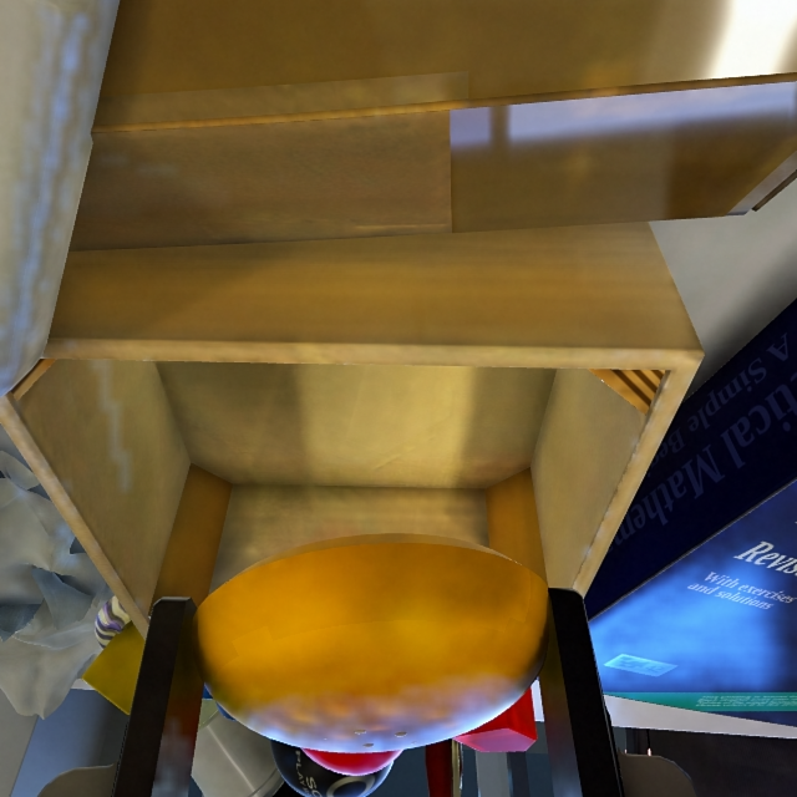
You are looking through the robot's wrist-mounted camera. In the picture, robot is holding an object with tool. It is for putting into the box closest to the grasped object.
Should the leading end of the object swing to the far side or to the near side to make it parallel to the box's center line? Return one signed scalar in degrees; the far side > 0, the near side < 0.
1
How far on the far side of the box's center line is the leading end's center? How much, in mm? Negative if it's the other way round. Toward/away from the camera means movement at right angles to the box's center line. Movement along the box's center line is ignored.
-15.5
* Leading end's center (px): [374, 610]
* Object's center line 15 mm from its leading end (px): [378, 687]
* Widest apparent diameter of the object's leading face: 329 px
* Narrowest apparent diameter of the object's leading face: 137 px
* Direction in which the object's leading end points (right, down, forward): [-0.08, -0.76, 0.65]
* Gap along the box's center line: 24.4 mm
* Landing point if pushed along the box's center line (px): [379, 508]
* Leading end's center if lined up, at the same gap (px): [334, 639]
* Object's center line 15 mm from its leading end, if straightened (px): [371, 686]
